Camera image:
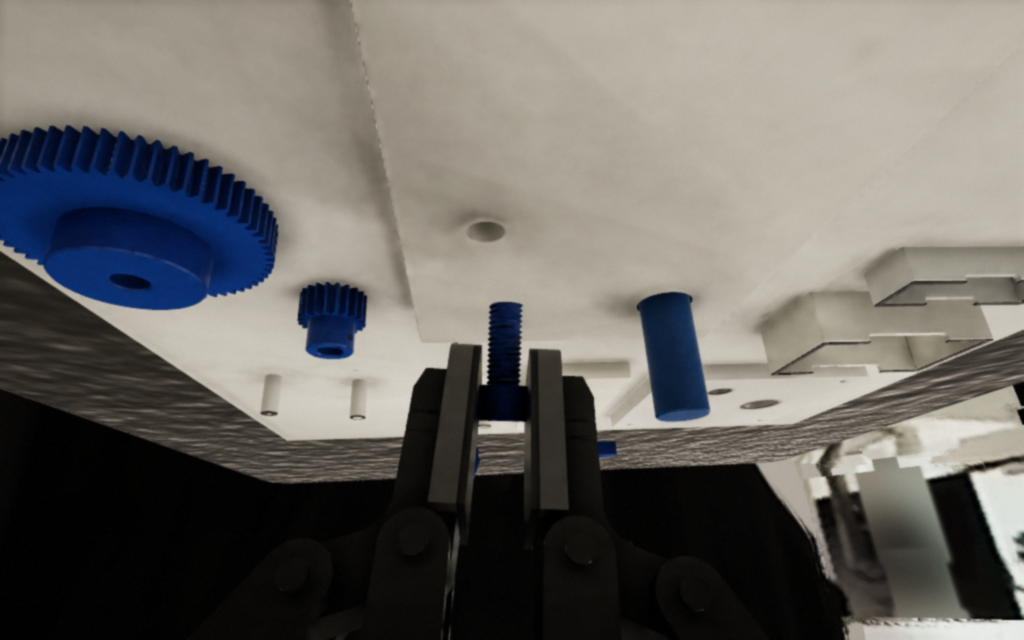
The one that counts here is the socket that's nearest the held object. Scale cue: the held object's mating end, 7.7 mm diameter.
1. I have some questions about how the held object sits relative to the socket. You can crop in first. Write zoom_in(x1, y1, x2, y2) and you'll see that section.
zoom_in(390, 190, 650, 450)
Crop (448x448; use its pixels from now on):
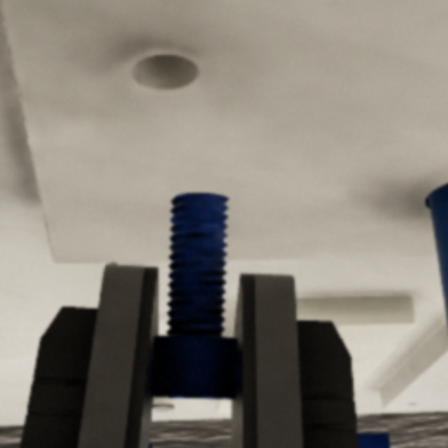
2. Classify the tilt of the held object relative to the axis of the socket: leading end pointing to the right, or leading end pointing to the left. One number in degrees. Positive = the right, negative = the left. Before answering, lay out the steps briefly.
Leading end at [200, 198]
20 mm back along its center line: [195, 347]
If it were straight, that would be at [206, 341]
The difference has a component of 11.6 px to the left
At about 7.76 px/mm, that's 11.6 / 7.76 = 1.5 mm
Its back end leans asin(1.5 / 20) = 4° that way, so its leading end points to the right
Final answer: 4
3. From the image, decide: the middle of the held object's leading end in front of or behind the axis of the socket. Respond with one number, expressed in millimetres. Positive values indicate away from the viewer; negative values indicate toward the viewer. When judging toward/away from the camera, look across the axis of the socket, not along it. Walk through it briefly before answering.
Leading end at [200, 198], socket at [164, 74]
Gap along the axis ≈ 17.0 mm
Pushed straight in, it lands at [194, 88]
Its miss has a component of 15.2 px away from the viewer
Scale that way ≈ 3.75 px/mm
Offset = 15.2 / 3.75 = 4.1 mm
Final answer: 4.1
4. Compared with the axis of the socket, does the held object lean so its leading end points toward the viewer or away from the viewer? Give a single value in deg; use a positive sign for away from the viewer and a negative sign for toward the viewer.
-13
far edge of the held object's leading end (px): [200, 203]
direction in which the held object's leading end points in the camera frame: [0.03, -0.98, 0.17]
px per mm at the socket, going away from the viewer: 3.9
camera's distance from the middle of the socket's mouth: 13.5 cm
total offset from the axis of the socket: 5.8 mm
